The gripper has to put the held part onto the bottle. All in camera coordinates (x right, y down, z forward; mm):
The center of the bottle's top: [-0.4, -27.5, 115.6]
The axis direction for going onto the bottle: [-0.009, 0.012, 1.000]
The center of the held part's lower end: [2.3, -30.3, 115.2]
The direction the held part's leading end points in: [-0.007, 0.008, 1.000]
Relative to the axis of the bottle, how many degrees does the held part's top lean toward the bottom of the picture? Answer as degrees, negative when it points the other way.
0
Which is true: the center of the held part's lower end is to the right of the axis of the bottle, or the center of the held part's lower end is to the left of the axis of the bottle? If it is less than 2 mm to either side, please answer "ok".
right
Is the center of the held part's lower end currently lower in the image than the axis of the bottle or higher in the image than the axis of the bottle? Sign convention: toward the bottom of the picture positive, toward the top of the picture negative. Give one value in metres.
-0.0028
